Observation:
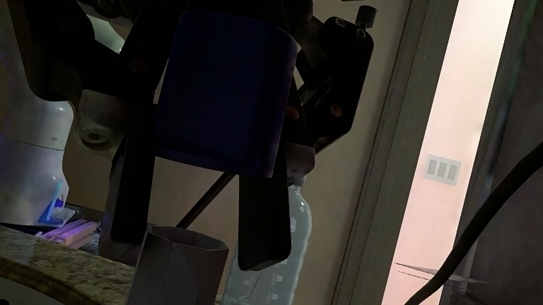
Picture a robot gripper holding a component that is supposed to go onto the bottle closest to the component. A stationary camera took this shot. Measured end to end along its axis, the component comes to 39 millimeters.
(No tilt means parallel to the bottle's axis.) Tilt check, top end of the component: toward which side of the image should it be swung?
Right
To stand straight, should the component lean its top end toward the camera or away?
away
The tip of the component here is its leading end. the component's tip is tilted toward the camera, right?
no
